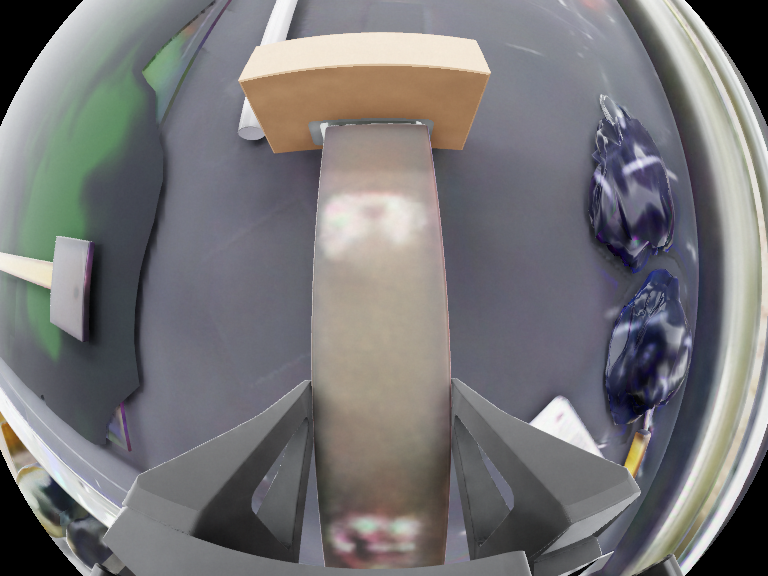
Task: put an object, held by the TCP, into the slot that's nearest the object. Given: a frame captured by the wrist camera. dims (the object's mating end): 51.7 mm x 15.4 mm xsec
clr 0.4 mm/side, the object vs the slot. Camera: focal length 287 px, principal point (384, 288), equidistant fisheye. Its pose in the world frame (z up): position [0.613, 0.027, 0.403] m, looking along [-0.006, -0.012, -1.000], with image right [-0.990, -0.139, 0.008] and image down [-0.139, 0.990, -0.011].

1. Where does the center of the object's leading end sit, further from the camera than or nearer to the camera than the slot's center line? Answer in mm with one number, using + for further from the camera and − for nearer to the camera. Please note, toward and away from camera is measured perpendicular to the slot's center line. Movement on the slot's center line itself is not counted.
-2.0
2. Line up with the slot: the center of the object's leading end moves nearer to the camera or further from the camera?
Further
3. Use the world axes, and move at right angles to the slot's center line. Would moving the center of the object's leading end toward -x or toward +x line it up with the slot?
+x
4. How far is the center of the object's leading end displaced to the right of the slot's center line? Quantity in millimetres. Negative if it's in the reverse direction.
3.0
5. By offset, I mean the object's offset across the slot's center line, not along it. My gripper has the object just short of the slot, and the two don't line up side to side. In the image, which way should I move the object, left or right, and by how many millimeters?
Left, 3.0 mm
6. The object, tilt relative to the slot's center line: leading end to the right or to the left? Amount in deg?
Left, 1 degree
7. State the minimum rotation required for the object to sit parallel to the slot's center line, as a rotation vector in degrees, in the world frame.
[-1, 0, -1]
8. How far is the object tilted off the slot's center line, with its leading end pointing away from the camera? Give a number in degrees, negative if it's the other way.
1
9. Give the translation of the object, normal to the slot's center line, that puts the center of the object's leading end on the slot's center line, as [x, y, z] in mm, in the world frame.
[3.0, 0.8, -1.9]
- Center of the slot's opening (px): (371, 131)
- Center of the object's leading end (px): (376, 132)
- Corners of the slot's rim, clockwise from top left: (319, 123), (422, 121), (419, 141), (324, 142)
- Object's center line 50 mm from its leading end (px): (377, 214)
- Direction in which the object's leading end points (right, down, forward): [-0.02, -0.97, 0.23]
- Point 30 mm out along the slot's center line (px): (370, 176)
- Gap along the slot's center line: 2.6 mm
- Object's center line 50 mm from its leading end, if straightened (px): (376, 215)
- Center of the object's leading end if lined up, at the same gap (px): (370, 134)
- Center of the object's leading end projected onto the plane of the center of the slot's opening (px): (376, 128)
